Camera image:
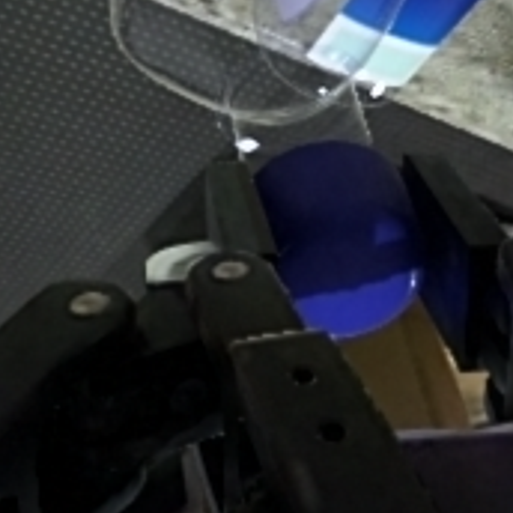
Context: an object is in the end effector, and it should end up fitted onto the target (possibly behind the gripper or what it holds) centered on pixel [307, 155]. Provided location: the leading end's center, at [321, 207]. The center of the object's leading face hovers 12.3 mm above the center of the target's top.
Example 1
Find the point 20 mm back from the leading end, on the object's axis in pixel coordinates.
[343, 286]
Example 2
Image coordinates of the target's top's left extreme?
[243, 173]
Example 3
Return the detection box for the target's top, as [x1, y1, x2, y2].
[242, 110, 371, 196]
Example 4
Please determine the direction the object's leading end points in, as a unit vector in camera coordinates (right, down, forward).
[-0.10, -0.55, 0.83]
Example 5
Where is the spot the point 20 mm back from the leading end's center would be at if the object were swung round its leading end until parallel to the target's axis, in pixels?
[347, 302]
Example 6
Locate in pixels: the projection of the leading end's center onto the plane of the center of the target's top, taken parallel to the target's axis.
[307, 156]
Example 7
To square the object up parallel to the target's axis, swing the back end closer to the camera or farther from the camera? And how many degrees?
farther, 13°
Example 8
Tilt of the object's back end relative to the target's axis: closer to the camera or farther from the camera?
closer
